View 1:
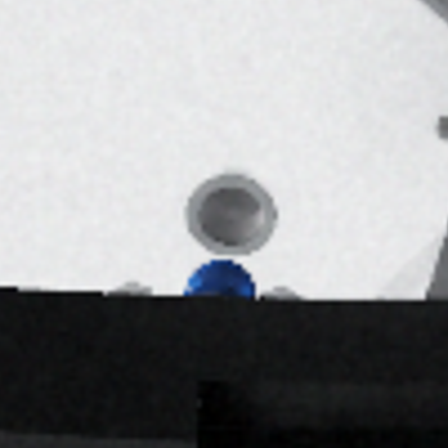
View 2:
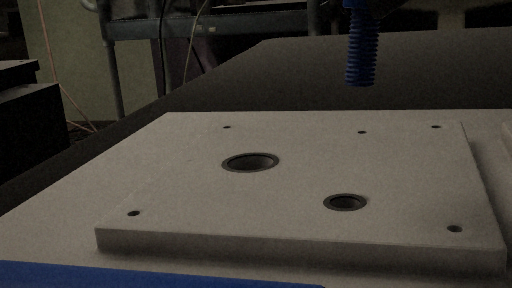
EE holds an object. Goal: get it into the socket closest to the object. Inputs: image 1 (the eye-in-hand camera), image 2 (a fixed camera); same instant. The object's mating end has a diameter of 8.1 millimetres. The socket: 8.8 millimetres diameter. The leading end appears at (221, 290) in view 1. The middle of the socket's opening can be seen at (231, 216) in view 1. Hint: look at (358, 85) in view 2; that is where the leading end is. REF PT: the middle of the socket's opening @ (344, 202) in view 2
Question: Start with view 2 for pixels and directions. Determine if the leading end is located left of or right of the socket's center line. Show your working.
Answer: Leading end at (358, 85), socket at (344, 202)
Gap along the axis ≈ 34.0 mm
Pushed straight in, it lands at (361, 199)
Its miss has a component of 16.4 px right
Scale that way ≈ 3.48 px/mm
Offset = 16.4 / 3.48 = 4.7 mm
So: right

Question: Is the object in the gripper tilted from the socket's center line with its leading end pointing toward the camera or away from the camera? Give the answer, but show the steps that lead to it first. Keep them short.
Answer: If it were straight, the object would be seen about 78° from end-on
It's seen about 83° from end-on
Its tail end leans 83 - 78 = 5° away from the camera, so its leading end points toward the camera
So: toward

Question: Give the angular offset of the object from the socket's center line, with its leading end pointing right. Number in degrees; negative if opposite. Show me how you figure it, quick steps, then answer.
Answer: Leading end at (358, 85)
20 mm back along its center line: (366, 9)
If it were straight, that would be at (357, 9)
The difference has a component of 9.3 px right
At about 3.89 px/mm, that's 9.3 / 3.89 = 2.4 mm
Its tail end leans asin(2.4 / 20) = 7° that way, so its leading end points left
So: -7

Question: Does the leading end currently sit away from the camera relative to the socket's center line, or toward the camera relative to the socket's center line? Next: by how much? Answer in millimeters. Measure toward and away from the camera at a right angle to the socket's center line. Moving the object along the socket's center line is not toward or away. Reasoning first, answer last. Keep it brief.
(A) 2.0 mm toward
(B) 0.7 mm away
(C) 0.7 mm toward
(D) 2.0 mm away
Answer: View 2: leading end at (358, 85), socket at (344, 202)
View 1: leading end at (221, 290), socket at (231, 216)
Let g be the gap along the axis, d the offset away from view 2's camera, and s the offset to the right in view 2
s ≈ 4.7 mm
In view 2 it looks 31.7 mm out along the axis: 0.91 g + 0.41 d - 0.01 s = 31.7
In view 1 it looks 0.3 mm across the axis (right is positive): -0.89 d + 0.45 s = 0.3
Solving: g = 34.0 mm, d = 2.0 mm
So: D

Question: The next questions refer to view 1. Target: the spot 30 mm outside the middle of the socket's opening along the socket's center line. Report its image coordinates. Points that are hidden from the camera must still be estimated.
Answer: (214, 313)

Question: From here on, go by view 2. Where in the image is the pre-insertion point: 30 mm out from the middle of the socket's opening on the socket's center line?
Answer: (341, 101)

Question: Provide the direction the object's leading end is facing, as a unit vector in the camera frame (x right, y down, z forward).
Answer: [-0.05, 0.97, 0.25]

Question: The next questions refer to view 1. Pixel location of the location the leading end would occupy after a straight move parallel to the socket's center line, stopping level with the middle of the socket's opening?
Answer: (239, 182)

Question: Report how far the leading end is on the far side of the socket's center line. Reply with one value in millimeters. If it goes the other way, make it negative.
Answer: -5.1
